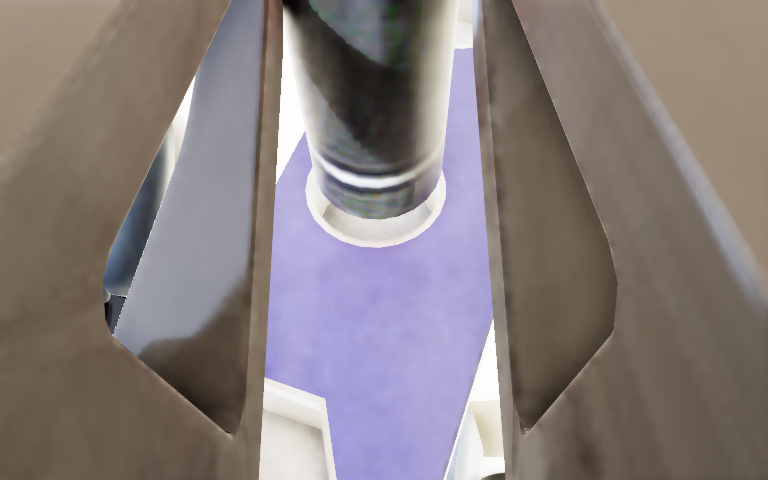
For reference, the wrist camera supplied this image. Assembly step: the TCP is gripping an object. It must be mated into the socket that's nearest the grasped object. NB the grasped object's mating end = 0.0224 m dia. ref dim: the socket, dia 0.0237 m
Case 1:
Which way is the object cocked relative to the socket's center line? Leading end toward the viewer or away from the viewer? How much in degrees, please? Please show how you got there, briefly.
If it were straight, the object would be seen about 37° from end-on
It's seen about 31° from end-on
Its back end leans 37 - 31 = 6° toward the viewer, so its leading end points away from the viewer
Answer: away, 6°
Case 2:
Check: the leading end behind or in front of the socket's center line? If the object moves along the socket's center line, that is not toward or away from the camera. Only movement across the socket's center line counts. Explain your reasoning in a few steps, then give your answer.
Leading end at (377, 167), socket at (375, 187)
Gap along the axis ≈ 8.1 mm
Pushed straight in, it lands at (378, 193)
Its miss has a component of 6.9 px toward the viewer
Scale that way ≈ 4.38 px/mm
Offset = 6.9 / 4.38 = 1.6 mm
Answer: in front
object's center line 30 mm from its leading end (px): (371, 54)
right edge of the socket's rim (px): (439, 185)
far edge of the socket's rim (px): (374, 137)
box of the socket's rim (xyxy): [312, 137, 439, 241]
